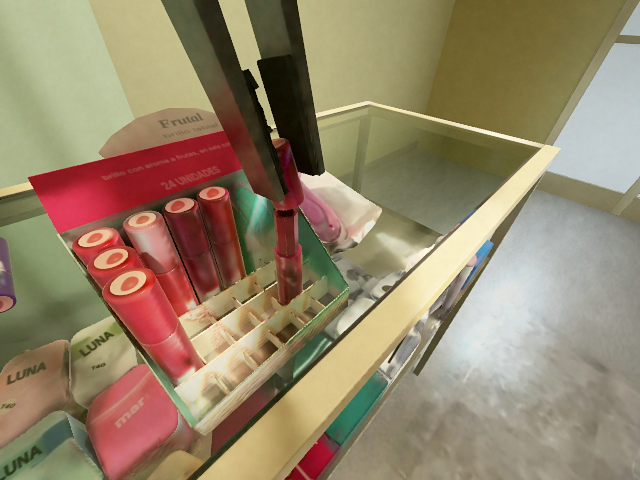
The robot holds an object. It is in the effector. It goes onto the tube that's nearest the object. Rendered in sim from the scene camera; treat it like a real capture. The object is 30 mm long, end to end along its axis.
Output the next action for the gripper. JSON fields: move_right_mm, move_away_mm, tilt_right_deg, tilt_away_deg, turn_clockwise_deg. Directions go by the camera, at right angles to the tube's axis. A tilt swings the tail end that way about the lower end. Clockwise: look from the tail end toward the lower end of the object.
{"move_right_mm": -2.2, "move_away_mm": 0.7, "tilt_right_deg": 14, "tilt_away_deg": -2, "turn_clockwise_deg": 0}
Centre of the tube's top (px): [285, 211]
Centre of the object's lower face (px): [289, 201]
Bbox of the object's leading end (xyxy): [273, 192, 305, 210]
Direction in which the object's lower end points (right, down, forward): [0.21, 0.75, 0.63]
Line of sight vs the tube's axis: 56.0°
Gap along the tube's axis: 6.9 mm
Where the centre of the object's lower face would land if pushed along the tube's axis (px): [289, 212]
